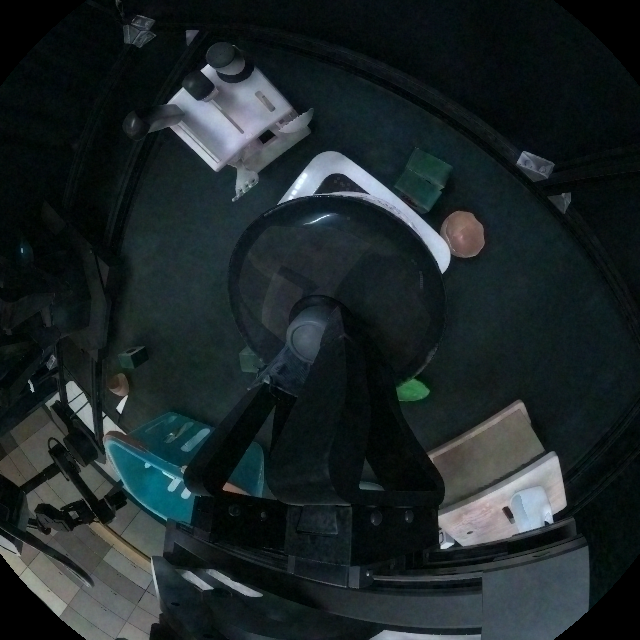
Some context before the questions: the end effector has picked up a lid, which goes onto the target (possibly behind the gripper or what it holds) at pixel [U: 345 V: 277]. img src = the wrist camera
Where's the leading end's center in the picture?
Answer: (330, 310)
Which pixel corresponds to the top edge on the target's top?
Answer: (346, 190)
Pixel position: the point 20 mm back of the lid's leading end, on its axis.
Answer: (319, 332)
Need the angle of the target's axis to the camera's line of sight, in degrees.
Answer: 11
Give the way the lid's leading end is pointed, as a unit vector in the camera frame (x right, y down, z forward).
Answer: [0.29, -0.52, 0.80]
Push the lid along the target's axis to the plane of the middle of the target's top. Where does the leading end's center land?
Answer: (341, 290)
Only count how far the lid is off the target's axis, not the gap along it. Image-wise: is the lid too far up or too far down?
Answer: Too far down
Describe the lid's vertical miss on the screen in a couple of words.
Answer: Too far down
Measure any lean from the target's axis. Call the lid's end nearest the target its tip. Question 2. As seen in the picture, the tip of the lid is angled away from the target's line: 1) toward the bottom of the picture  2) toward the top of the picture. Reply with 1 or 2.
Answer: 2
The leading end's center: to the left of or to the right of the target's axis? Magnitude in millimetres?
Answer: 2.8 mm left
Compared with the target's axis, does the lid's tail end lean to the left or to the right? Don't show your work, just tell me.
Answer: Left
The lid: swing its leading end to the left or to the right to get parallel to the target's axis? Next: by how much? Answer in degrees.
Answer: 6° left
